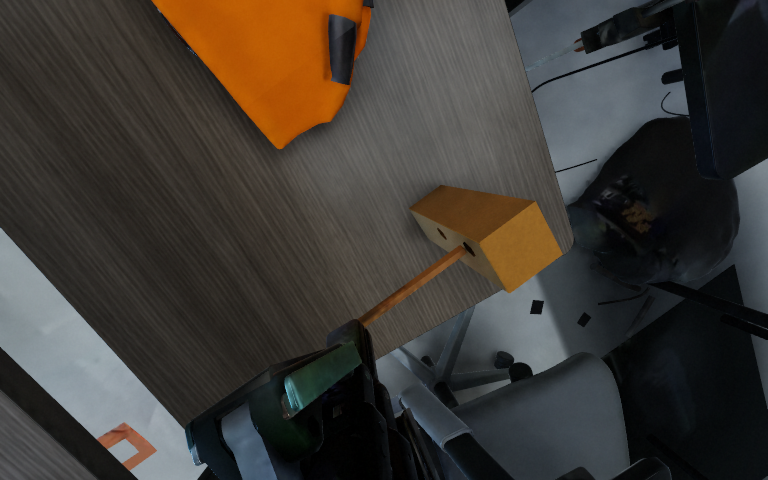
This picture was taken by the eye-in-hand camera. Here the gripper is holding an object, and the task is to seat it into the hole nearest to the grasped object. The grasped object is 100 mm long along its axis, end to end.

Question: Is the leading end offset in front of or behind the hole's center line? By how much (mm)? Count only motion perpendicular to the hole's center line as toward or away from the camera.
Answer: Unclear from this view: probably between 15.0 mm in front and 2.0 mm in front. A closer look or another angle would help.
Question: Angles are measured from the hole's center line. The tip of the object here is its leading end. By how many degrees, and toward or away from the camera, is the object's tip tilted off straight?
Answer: 3 degrees, away from the camera.
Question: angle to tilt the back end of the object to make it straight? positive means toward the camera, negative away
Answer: -3°
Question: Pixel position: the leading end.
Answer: [463, 248]
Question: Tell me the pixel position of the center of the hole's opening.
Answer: [469, 249]
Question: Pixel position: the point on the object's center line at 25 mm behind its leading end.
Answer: [431, 272]
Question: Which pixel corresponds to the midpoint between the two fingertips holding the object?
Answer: [349, 334]
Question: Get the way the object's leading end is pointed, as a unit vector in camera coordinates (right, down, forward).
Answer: [0.81, -0.58, 0.08]
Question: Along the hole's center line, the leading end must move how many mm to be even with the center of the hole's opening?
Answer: 3.5 mm
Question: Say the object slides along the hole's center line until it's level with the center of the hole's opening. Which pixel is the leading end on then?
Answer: [468, 245]
